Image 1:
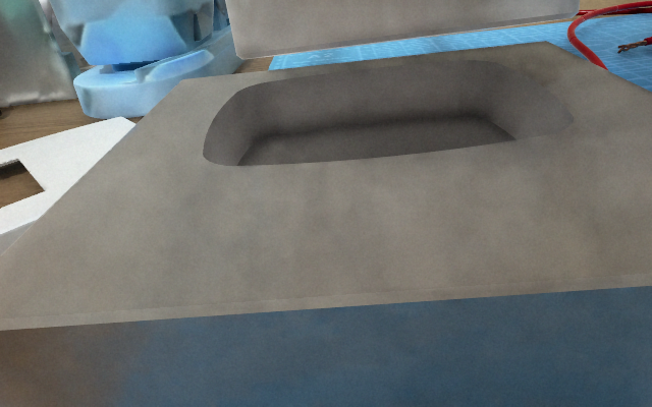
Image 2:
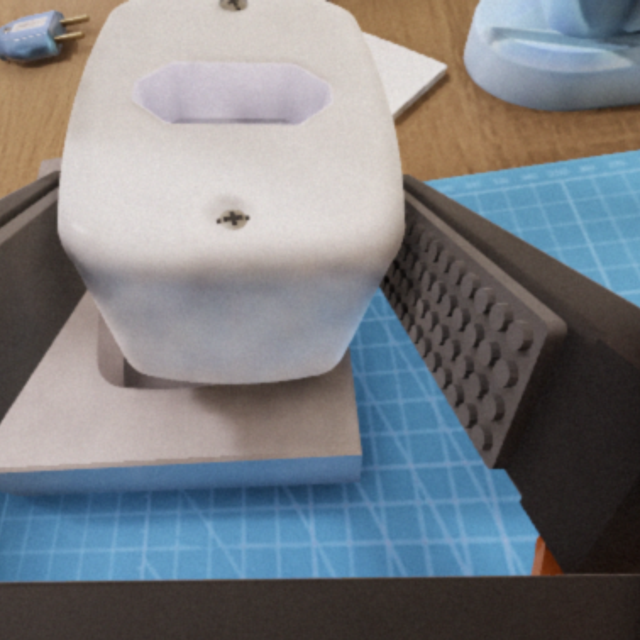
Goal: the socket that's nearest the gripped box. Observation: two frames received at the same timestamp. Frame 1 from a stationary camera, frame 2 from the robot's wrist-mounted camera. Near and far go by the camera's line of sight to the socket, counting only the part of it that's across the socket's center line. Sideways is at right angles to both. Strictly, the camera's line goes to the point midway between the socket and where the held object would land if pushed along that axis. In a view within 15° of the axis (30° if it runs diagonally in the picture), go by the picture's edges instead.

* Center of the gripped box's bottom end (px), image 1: [391, 41]
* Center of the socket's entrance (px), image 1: [373, 102]
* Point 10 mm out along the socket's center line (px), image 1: [371, 61]
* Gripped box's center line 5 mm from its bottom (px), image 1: [390, 20]
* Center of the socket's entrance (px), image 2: [197, 265]
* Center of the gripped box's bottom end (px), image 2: [234, 254]
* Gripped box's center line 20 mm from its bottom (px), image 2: [234, 200]
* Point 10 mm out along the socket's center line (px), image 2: [187, 244]
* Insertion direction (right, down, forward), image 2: [0.19, 0.47, 0.86]
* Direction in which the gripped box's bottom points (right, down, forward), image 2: [-0.03, 0.49, 0.87]
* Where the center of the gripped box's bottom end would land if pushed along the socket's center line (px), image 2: [242, 277]
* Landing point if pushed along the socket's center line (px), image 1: [392, 82]
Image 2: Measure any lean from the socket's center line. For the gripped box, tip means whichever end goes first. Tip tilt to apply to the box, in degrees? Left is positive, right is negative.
-12°
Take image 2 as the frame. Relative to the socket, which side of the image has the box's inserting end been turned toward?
Left
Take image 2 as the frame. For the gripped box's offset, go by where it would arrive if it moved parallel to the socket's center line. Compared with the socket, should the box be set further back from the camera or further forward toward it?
Further back
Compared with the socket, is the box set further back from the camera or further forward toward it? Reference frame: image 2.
Further forward
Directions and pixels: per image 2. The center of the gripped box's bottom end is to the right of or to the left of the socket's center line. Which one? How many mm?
11.5 mm right
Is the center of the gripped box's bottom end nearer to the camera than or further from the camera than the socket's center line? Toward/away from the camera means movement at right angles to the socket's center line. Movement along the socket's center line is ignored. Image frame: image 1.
Further
